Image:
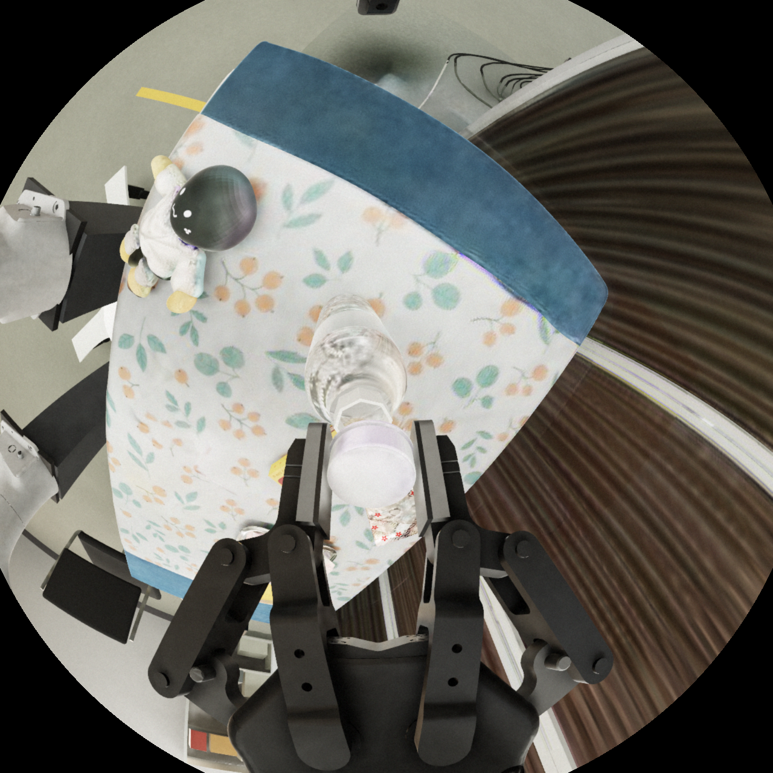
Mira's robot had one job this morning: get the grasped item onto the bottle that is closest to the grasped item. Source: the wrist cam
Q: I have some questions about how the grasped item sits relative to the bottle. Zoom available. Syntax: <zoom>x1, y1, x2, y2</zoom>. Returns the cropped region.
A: <zoom>270, 390, 420, 540</zoom>
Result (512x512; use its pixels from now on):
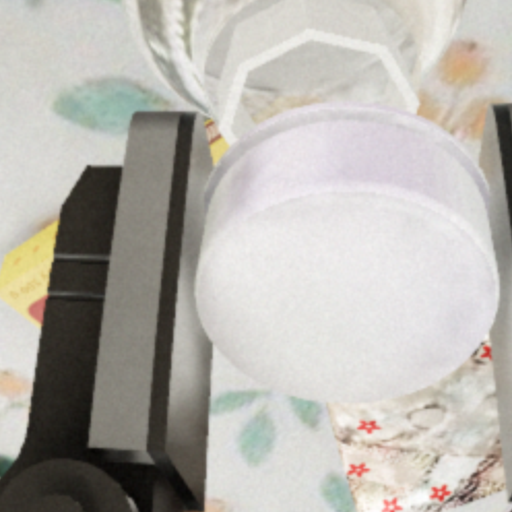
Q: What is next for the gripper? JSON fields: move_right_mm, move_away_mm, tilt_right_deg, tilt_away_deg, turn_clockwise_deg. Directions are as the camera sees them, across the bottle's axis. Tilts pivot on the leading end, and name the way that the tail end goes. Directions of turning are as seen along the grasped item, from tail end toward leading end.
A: {"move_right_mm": -1.0, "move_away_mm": 1.4, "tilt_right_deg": 6, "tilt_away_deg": 1, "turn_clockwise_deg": 0}
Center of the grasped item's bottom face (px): [347, 222]
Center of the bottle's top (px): [319, 117]
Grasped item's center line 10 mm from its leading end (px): [347, 284]
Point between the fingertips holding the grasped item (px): [347, 203]
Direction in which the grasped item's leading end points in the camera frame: [-0.05, -0.44, 0.90]
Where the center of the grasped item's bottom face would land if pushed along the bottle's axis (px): [326, 107]
